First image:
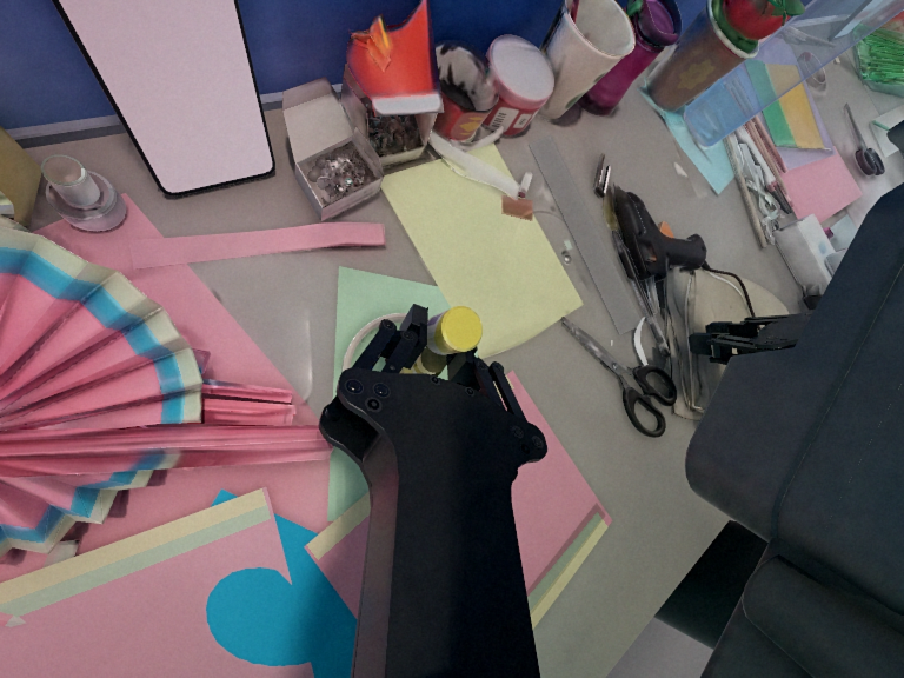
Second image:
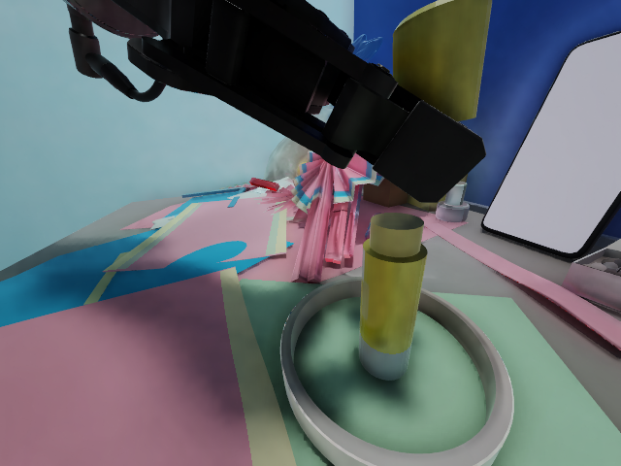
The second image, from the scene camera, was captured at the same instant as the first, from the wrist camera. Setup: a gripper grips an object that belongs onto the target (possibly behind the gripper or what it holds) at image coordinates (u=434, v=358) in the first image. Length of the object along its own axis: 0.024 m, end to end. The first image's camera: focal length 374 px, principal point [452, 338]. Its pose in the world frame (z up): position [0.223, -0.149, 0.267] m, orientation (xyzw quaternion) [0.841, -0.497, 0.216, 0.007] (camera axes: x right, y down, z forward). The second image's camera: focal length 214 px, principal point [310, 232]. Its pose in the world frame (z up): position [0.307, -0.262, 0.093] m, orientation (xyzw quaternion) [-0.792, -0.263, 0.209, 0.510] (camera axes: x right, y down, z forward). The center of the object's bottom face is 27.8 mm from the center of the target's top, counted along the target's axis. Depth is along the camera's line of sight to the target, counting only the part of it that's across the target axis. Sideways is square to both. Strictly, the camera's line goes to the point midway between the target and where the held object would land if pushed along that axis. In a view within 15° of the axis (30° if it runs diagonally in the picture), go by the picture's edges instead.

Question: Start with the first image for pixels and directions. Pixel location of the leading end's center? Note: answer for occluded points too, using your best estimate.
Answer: [442, 334]
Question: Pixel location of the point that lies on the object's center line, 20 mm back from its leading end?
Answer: [459, 329]
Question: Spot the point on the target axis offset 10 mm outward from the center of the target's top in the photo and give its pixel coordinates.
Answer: [440, 355]
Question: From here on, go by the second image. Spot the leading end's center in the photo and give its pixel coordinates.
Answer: [431, 124]
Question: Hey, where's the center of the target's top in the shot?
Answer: [396, 220]
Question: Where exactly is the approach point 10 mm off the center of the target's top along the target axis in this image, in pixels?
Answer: [399, 189]
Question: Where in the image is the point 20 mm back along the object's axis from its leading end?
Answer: [436, 36]
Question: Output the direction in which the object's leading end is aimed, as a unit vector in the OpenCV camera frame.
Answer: [0.16, 0.89, 0.42]
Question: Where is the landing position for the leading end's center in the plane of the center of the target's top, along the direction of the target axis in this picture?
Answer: [418, 215]
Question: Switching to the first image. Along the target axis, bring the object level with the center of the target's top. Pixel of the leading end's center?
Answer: [425, 344]
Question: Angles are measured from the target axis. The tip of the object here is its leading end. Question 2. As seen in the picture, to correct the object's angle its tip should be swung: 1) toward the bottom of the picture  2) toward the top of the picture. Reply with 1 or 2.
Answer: 1
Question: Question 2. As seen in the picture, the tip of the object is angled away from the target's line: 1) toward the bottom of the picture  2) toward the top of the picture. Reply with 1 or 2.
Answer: 2
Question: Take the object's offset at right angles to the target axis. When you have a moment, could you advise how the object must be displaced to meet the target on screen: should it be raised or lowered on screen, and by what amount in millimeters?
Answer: Lowered, 9.3 mm
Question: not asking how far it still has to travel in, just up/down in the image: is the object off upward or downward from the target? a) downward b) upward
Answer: b
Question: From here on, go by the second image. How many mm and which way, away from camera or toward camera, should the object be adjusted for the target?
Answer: 6.7 mm toward the camera.
